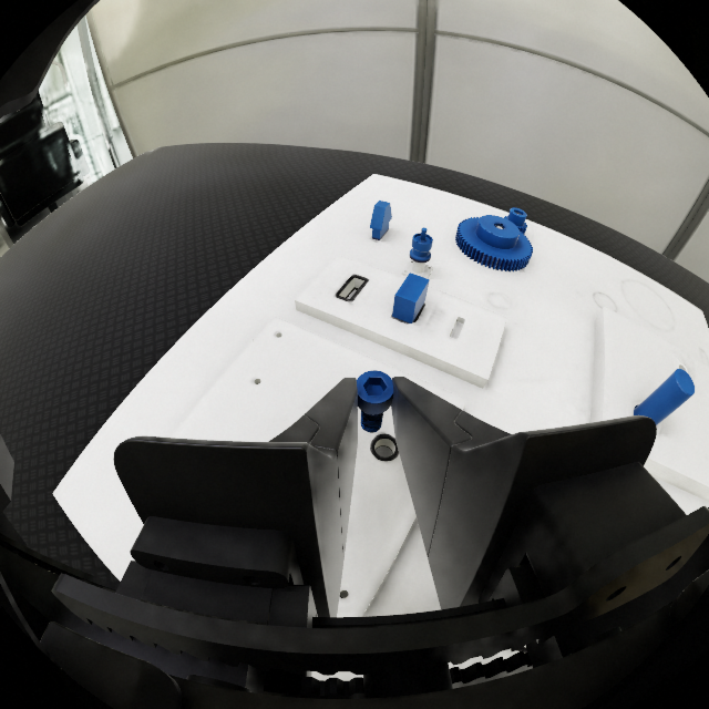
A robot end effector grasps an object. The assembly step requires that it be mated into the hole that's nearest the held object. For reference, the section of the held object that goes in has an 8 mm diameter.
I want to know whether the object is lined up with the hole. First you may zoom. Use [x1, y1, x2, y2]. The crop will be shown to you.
[330, 360, 450, 480]
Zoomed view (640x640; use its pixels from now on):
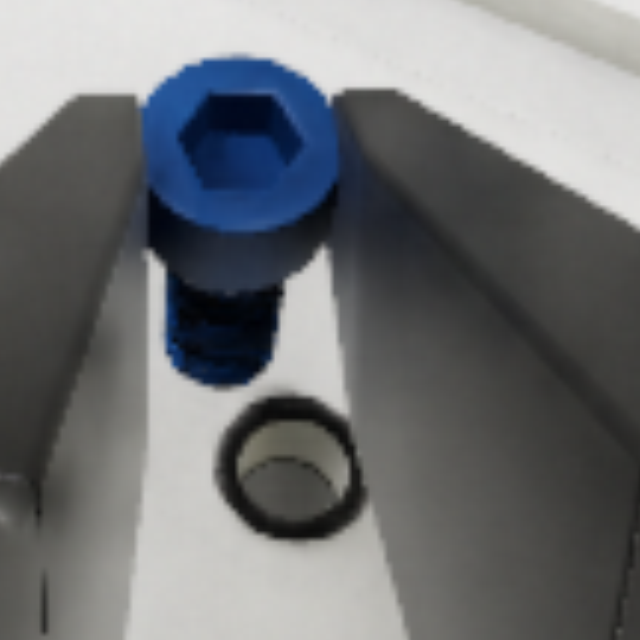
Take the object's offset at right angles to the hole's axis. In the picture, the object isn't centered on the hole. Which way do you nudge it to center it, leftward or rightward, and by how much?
Rightward, 7 mm
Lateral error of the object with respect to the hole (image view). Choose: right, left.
Left
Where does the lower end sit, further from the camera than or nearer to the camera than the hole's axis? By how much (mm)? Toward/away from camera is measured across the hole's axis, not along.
3 mm further
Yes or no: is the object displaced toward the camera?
No
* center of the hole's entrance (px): [294, 467]
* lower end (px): [219, 341]
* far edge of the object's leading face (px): [228, 292]
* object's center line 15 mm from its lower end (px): [229, 243]
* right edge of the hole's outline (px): [350, 476]
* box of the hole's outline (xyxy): [237, 416, 350, 519]
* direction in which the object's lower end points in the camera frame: [0.00, 0.60, 0.80]
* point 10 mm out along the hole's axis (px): [305, 417]
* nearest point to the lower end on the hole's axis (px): [311, 390]
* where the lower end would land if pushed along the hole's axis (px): [210, 422]
